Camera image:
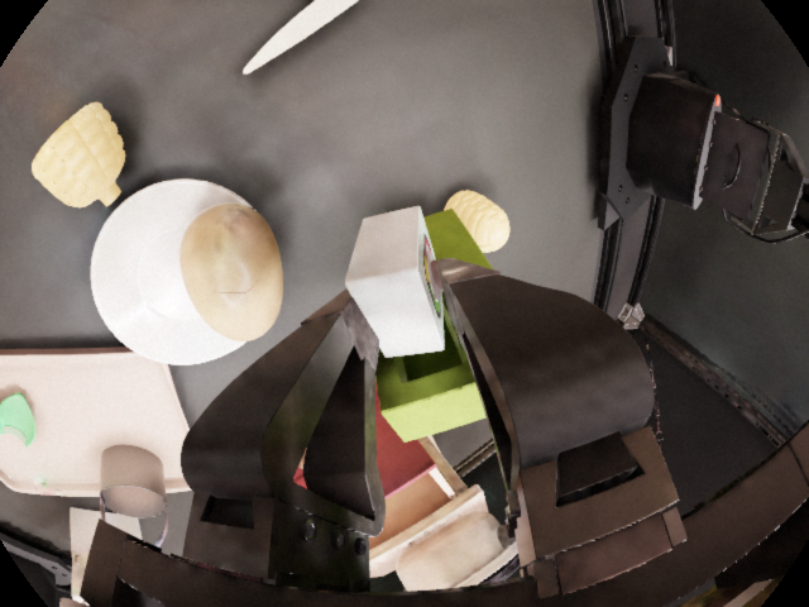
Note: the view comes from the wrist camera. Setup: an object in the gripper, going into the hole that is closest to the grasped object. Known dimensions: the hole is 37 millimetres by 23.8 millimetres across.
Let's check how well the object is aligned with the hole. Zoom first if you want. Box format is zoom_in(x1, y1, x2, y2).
zoom_in(350, 180, 570, 400)
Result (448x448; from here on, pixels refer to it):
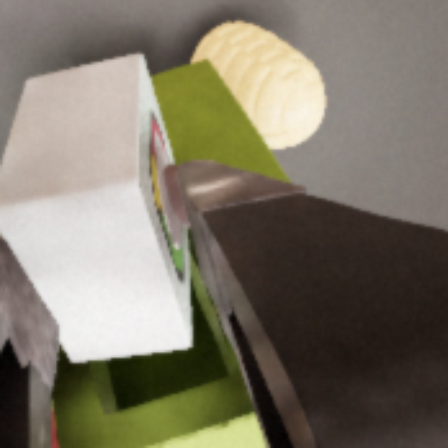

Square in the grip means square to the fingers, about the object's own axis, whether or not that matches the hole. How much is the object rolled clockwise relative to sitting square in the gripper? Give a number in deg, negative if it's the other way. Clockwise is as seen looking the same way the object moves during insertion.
7

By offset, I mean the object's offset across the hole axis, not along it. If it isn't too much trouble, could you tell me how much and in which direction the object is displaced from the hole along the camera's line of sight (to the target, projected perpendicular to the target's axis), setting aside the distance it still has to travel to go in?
5.4 mm away from the camera

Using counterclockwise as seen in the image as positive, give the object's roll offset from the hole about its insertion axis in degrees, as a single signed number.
-14

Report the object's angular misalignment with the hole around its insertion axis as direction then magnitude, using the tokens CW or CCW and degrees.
CW 14

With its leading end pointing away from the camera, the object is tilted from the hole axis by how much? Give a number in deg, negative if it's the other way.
-1

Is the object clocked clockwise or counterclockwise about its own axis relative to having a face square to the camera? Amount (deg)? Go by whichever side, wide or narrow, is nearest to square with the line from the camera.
Clockwise, 17°

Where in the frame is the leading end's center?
(134, 280)

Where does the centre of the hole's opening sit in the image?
(145, 313)

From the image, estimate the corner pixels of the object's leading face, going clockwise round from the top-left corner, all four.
(88, 224), (187, 207), (192, 351), (72, 366)

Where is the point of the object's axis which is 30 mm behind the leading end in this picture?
(85, 153)

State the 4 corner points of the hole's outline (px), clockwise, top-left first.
(69, 265), (181, 228), (238, 373), (100, 417)

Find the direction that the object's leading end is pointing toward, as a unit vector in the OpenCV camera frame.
[0.28, 0.68, 0.68]

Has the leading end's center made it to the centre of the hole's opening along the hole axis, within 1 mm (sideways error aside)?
No

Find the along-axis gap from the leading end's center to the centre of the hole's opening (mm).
3.5 mm

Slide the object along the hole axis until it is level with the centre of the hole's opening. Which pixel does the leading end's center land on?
(138, 292)

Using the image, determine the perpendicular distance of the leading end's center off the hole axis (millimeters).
5.4 mm
